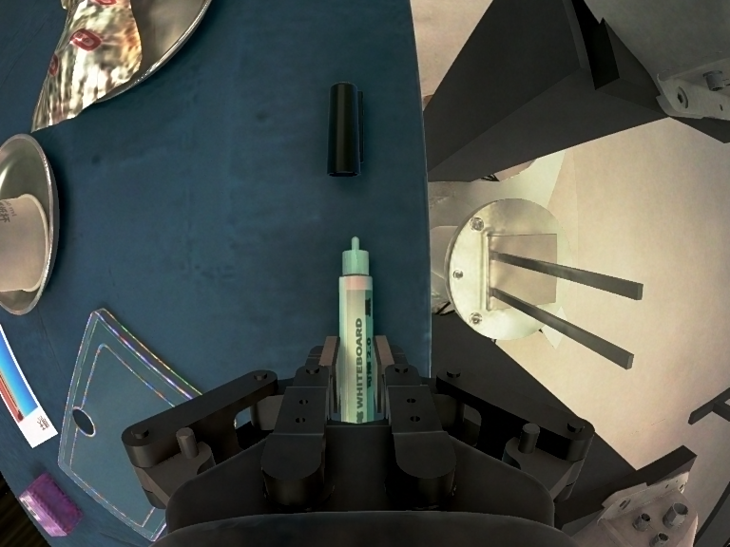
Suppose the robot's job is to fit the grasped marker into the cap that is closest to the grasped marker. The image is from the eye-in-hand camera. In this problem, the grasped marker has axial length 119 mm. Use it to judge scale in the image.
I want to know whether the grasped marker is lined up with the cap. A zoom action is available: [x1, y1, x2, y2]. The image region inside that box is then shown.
[250, 130, 440, 320]
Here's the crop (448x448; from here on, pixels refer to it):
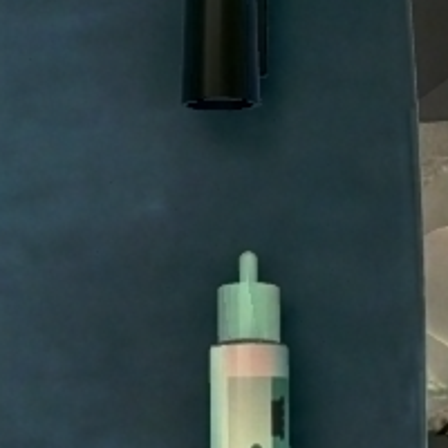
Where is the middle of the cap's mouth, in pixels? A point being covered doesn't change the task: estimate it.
(220, 105)
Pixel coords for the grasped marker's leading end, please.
(248, 251)
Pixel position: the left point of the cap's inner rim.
(185, 105)
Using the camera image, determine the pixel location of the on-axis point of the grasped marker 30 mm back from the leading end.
(249, 395)
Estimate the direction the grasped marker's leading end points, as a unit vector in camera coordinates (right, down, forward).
[-0.01, -0.99, 0.12]
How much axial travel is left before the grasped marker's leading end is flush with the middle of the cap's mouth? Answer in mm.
30 mm
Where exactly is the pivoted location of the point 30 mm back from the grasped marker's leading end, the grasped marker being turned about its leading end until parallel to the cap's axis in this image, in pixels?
(250, 392)
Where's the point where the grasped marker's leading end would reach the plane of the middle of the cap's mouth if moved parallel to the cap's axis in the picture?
(246, 108)
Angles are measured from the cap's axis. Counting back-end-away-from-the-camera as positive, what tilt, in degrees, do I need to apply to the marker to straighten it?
15 degrees
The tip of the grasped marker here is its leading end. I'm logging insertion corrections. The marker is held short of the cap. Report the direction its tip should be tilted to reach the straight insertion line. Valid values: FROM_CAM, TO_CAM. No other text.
TO_CAM
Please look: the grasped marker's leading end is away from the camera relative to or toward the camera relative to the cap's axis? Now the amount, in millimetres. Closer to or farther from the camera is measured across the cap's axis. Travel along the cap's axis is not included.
Unclear from this view: probably between 6 mm toward and 7 mm away. I'd look again from closer, or from another side.
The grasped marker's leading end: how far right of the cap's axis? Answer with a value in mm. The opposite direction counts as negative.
5
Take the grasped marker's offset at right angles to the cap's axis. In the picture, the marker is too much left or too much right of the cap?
Too much right
